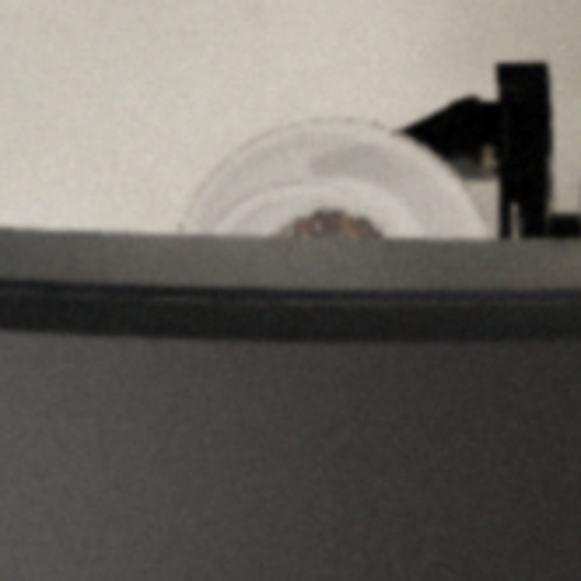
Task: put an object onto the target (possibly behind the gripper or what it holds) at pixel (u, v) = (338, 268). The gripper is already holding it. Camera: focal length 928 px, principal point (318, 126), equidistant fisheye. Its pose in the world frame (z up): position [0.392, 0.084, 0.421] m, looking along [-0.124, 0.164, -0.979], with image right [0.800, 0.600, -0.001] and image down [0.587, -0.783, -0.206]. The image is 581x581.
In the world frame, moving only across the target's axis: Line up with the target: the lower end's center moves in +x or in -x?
+x
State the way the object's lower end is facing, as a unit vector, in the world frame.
[-0.14, 0.08, -0.99]
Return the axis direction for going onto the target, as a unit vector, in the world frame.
[0.00, 0.00, -1.00]
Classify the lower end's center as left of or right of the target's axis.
left
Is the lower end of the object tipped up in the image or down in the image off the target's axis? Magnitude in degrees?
Unclear from this view: somewhere between 52° up and 14° down. A closer look or another angle would help.
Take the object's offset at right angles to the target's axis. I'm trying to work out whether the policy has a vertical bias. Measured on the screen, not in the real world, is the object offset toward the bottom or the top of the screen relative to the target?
Bottom
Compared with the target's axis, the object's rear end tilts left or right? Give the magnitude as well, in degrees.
Can't tell exactly from this view: probably between 42° left and 25° right. A closer look or another angle would help.
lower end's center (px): (301, 289)
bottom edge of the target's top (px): (339, 362)
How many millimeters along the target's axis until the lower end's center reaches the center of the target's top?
Can't tell exactly from nearly end-on: about 0 to 9 mm. A look from the side would settle it.
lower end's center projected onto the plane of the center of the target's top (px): (301, 289)
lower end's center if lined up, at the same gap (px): (339, 267)
